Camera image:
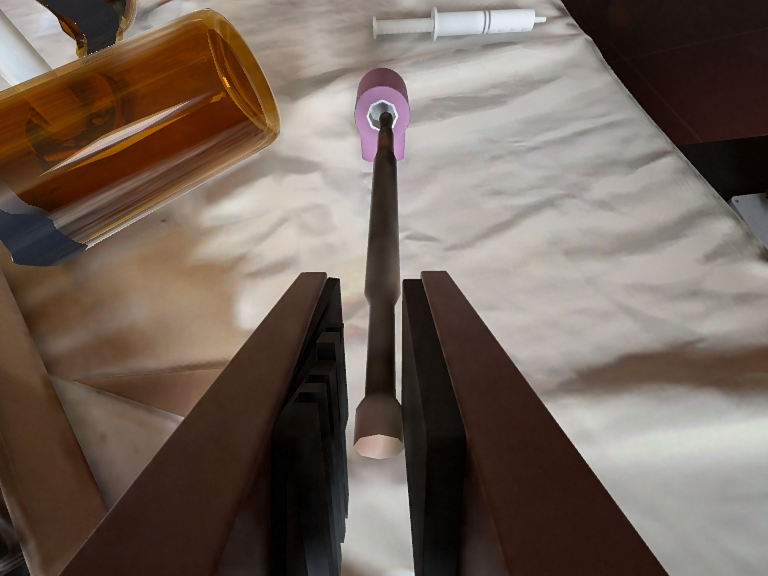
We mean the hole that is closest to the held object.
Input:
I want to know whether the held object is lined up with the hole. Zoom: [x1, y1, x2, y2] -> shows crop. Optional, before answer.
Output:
[320, 70, 420, 170]
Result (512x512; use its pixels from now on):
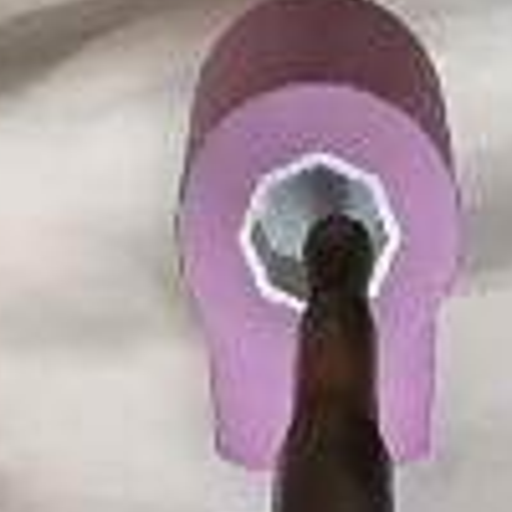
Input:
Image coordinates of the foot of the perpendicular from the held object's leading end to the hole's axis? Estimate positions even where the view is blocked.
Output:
[319, 247]
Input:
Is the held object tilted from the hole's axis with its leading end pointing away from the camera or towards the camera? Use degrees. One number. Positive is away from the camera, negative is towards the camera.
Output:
1
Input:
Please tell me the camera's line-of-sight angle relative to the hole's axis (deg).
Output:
20
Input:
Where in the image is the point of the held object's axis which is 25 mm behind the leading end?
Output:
[336, 349]
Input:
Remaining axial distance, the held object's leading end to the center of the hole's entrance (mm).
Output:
3 mm
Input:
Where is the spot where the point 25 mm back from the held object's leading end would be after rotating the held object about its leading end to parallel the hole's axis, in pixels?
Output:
[341, 355]
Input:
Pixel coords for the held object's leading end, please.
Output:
[338, 247]
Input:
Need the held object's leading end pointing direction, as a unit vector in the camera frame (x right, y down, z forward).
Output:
[0.01, -0.67, 0.74]
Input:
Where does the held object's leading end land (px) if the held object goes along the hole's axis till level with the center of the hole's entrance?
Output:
[337, 237]
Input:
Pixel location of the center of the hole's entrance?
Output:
[319, 237]
